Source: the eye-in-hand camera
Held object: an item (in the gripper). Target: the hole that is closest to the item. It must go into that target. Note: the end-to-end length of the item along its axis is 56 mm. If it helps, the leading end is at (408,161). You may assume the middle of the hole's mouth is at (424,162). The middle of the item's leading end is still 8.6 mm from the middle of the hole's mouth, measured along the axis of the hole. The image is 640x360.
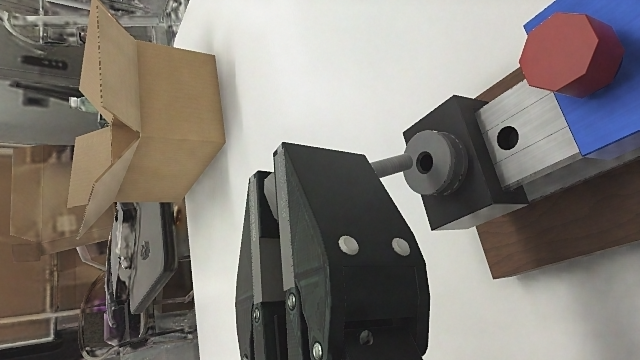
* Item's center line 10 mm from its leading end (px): (388,166)
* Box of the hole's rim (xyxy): [417, 152, 431, 172]
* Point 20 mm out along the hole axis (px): (383,159)
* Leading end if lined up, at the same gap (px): (407,161)
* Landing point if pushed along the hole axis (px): (425,162)
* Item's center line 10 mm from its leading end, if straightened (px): (387,159)
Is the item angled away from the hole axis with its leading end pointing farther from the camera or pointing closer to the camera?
Farther
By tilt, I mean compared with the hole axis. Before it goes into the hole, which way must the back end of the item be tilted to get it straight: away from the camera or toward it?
The back end must be tilted 5.3° away from the camera.
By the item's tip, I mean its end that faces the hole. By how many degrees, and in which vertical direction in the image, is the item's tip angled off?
13.7° up
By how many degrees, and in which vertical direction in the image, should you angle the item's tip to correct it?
13.7° down
